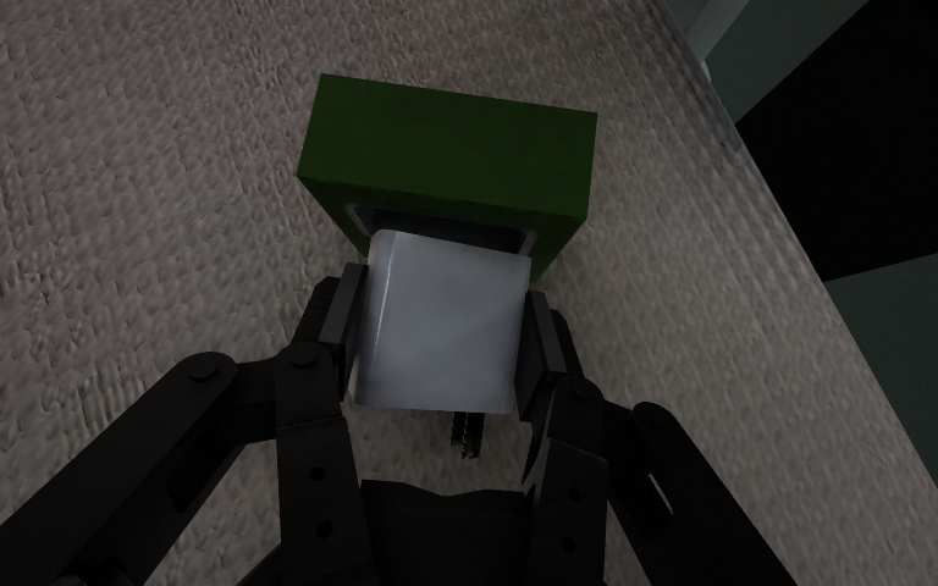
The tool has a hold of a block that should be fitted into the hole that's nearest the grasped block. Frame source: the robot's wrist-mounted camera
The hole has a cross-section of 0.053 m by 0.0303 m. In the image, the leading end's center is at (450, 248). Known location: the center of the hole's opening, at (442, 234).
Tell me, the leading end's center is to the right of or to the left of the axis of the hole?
Right
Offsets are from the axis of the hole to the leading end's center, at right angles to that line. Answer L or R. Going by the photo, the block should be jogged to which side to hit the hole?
L
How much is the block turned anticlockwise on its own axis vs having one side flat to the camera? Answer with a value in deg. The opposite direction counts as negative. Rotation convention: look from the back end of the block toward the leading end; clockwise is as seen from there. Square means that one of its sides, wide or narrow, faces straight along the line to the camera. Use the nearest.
-16
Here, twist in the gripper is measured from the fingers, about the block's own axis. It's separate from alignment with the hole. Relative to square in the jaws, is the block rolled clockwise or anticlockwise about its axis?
Clockwise
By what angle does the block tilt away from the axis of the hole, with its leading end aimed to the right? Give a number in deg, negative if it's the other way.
-1
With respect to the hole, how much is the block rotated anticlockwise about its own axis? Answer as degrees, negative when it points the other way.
-20
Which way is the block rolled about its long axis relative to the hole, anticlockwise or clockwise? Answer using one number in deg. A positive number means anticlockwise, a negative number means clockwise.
-20
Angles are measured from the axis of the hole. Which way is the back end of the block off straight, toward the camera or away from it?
Away from the camera, by 8°.
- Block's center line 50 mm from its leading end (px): (428, 401)
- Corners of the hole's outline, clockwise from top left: (350, 204), (529, 230), (516, 258), (371, 237)
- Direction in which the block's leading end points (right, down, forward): [0.14, -0.99, 0.05]
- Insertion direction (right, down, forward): [0.15, -0.97, 0.19]
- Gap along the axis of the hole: 4 mm
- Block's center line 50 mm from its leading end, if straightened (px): (424, 404)
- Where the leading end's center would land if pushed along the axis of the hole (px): (452, 236)
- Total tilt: 8 degrees
